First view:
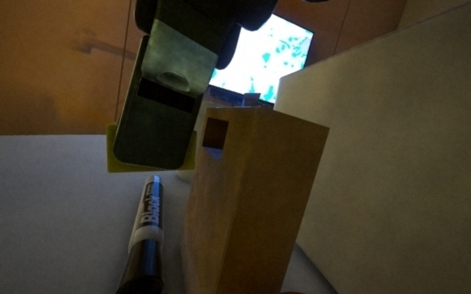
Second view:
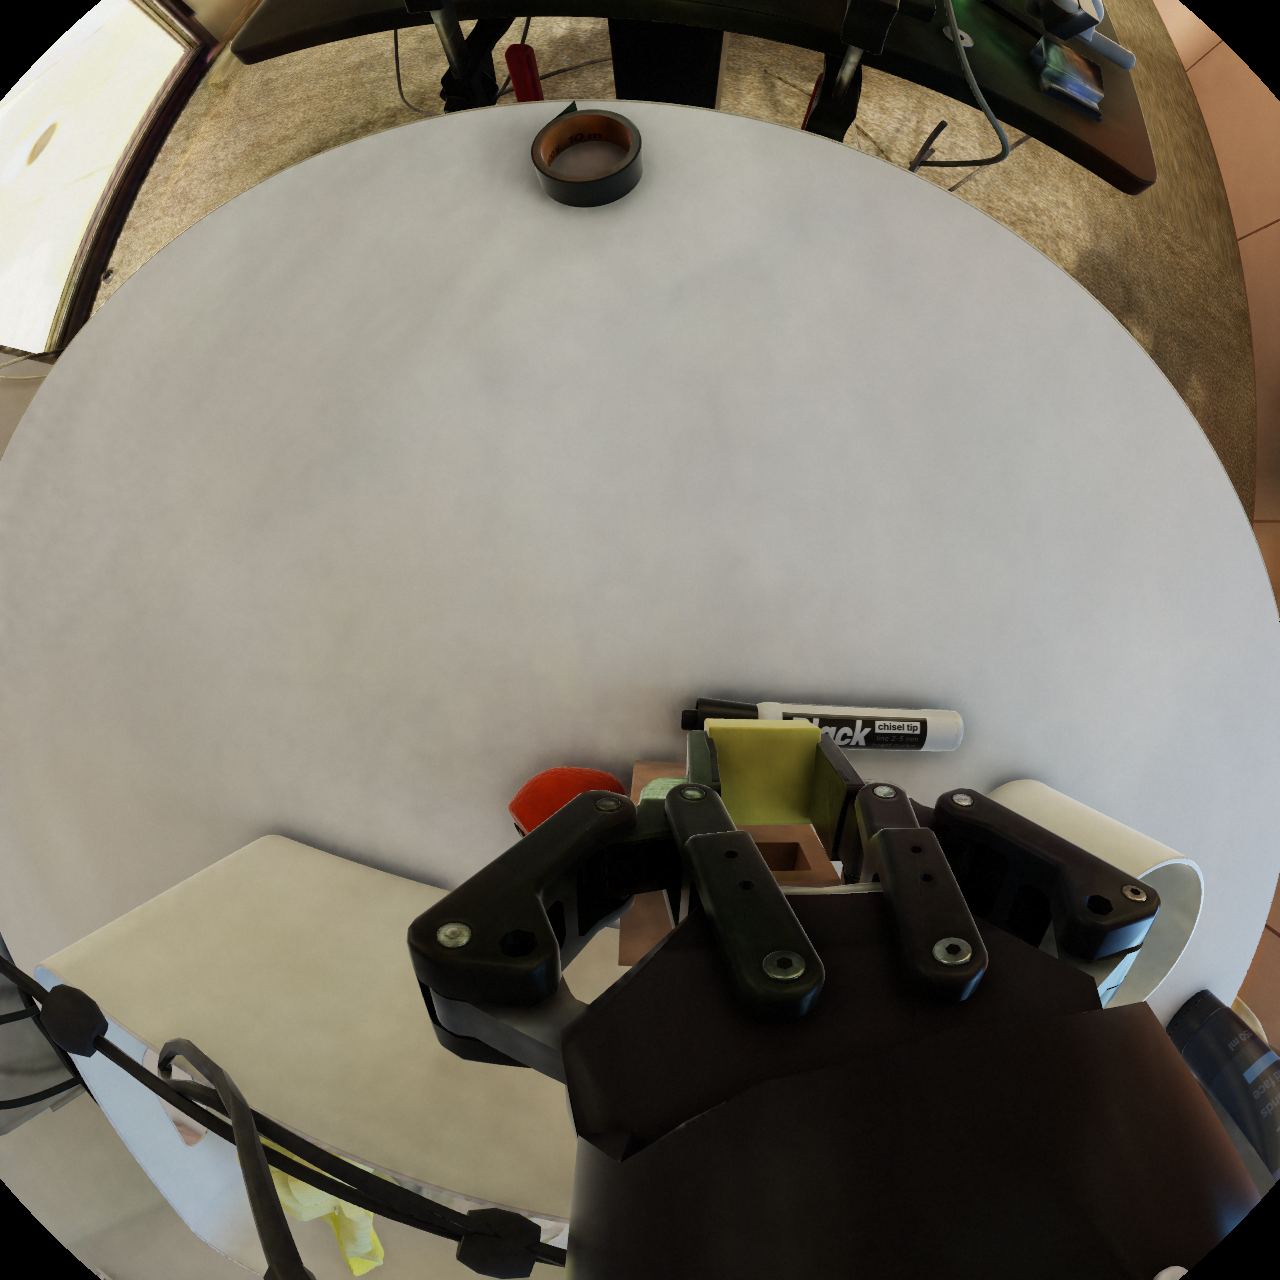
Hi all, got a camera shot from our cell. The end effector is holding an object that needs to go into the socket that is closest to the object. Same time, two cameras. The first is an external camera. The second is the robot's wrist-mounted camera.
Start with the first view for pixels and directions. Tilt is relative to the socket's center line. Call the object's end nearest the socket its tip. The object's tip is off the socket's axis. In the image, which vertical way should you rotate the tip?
Down
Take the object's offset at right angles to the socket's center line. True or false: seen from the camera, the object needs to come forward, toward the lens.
True
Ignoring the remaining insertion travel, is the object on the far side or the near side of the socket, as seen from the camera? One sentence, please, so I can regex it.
It is on the far side.
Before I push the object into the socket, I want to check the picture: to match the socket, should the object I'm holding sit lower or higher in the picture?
higher
